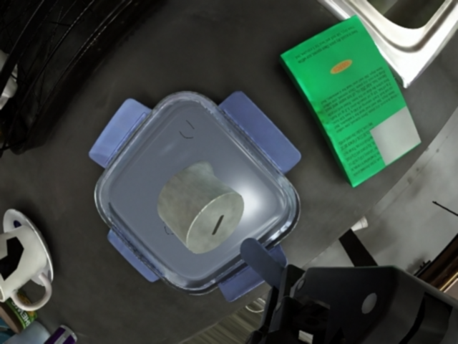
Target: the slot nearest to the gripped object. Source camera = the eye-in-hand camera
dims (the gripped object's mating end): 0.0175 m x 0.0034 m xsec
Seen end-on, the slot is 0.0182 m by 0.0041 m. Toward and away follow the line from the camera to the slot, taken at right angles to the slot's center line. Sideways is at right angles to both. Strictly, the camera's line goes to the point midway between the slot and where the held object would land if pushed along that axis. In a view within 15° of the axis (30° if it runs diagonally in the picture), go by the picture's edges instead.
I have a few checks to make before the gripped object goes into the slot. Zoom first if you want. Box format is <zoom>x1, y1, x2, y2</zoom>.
<zoom>190, 200, 290, 300</zoom>
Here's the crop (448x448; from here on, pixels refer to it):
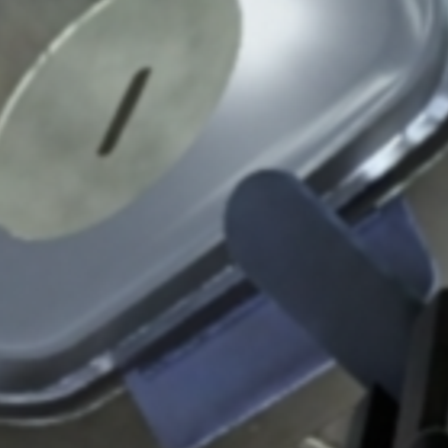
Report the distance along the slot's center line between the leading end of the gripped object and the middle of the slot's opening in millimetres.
25.2 mm
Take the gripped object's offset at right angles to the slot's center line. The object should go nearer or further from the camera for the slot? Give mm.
Further, 2.5 mm.
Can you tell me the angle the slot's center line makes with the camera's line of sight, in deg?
61
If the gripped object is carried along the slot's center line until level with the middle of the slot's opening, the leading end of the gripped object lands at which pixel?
[126, 98]
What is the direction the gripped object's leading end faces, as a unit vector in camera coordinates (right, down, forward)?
[-0.61, -0.45, 0.65]
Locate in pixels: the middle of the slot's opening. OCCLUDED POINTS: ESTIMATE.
[123, 112]
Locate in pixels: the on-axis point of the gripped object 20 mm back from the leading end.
[324, 275]
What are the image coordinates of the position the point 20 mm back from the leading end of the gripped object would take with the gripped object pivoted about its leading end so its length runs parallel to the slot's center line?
[332, 272]
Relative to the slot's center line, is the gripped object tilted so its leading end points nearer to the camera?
no
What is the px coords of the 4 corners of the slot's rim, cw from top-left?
[137, 68], [153, 67], [110, 154], [94, 157]
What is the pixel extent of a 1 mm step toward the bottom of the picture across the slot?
6.0
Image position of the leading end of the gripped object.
[235, 191]
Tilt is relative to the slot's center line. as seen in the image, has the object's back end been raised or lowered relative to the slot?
it's been lowered.
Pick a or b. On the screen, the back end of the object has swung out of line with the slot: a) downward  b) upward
a
